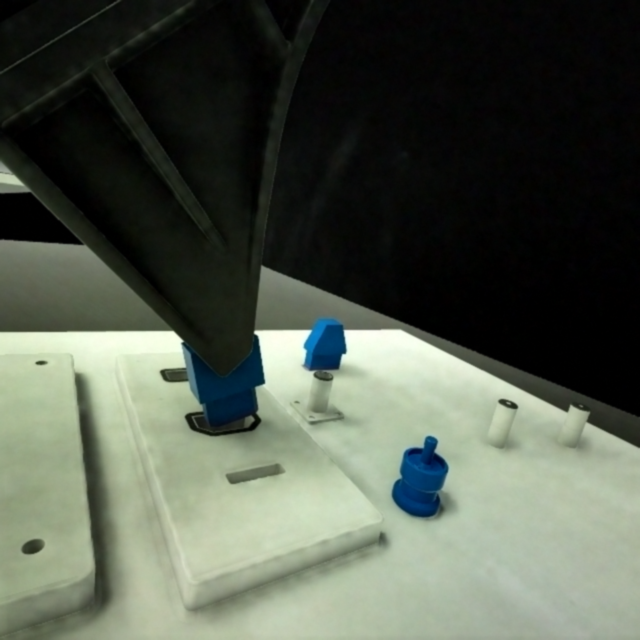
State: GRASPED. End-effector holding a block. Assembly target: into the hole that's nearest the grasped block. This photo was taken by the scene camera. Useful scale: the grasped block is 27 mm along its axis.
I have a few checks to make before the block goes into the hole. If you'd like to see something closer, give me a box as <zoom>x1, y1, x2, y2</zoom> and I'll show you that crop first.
<zoom>150, 330, 290, 470</zoom>
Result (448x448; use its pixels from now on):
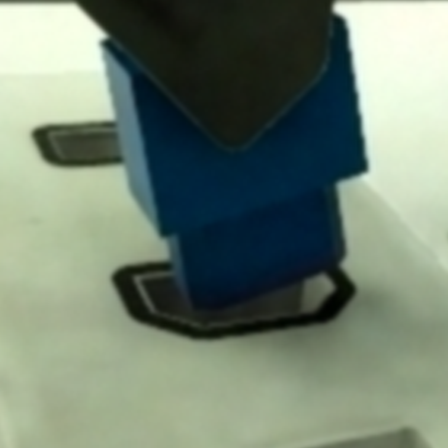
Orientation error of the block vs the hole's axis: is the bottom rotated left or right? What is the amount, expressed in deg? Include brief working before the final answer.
Bottom at [265, 273]
10 mm back along its center line: [250, 185]
If it were straight, that would be at [277, 184]
The difference has a component of 27.2 px left
At about 10.18 px/mm, that's 27.2 / 10.18 = 2.7 mm
Its rear end leans asin(2.7 / 10) = 16° that way, so its bottom points right
=> Right, 16°
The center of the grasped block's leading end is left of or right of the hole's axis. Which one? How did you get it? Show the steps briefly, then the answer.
Bottom at [265, 273], hole at [241, 291]
Gap along the axis ≈ 2.9 mm
Pushed straight in, it lands at [261, 298]
Its miss has a component of 21.4 px right
Scale that way ≈ 9.9 px/mm
Offset = 21.4 / 9.9 = 2.2 mm
=> Right
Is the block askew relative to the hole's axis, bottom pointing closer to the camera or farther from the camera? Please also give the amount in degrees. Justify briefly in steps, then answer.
If it were straight, the block would be seen about 61° from end-on
It's seen about 62° from end-on
Its rear end leans 62 - 61 = 1° farther from the camera, so its bottom points closer to the camera
=> Closer, 1°
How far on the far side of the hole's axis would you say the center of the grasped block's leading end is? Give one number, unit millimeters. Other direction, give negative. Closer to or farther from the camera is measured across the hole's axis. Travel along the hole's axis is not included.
-1.1
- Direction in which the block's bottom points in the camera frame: [0.09, 0.95, 0.30]
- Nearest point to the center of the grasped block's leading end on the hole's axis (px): [244, 266]
